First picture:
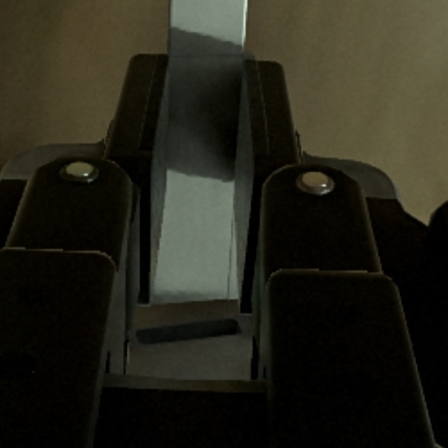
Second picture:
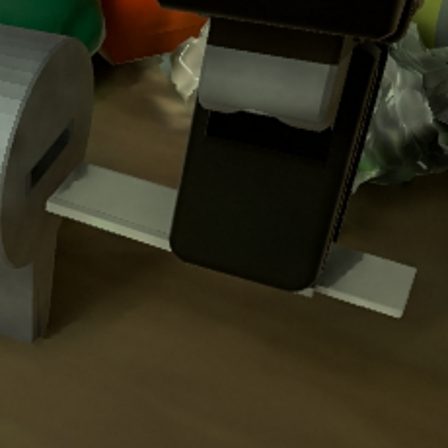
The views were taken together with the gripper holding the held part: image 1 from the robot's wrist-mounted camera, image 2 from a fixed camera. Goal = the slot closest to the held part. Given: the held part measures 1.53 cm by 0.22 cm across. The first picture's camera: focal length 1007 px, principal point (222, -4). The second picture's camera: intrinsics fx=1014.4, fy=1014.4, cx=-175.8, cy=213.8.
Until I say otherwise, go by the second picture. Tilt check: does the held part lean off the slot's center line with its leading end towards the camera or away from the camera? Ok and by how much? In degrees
towards, 1°
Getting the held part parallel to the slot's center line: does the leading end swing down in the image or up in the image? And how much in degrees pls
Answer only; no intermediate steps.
down, 3°
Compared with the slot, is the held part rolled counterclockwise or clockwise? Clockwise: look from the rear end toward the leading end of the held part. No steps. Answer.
clockwise
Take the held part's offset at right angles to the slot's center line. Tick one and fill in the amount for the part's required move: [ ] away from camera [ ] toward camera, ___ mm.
Toward camera, 1.3 mm
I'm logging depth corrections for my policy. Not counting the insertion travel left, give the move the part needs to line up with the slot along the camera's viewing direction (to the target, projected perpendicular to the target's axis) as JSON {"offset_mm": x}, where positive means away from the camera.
{"offset_mm": -1.3}
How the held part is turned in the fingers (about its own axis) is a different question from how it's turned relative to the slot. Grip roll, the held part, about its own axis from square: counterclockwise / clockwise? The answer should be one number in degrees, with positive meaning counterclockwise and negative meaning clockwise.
+13
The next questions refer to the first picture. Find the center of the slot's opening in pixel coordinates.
(188, 331)
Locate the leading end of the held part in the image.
(192, 298)
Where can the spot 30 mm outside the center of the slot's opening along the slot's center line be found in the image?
(196, 169)
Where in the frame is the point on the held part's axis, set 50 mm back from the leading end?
(208, 14)
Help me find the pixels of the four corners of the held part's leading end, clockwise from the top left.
(146, 298), (235, 292), (238, 299), (148, 306)
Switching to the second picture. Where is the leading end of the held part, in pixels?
(63, 184)
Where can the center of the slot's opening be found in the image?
(50, 156)
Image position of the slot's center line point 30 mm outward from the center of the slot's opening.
(225, 198)
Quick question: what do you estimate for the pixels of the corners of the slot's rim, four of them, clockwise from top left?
(70, 122), (68, 141), (30, 191), (30, 171)
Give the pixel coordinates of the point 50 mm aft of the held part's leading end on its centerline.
(369, 280)
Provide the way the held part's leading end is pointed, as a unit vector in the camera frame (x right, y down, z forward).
[-0.83, -0.31, 0.47]
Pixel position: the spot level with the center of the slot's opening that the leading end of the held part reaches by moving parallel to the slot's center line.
(46, 180)
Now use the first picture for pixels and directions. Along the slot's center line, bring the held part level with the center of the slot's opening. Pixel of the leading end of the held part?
(192, 315)
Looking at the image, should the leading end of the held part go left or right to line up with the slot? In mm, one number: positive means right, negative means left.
-0.4
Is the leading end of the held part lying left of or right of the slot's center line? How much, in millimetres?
right, 0.4 mm
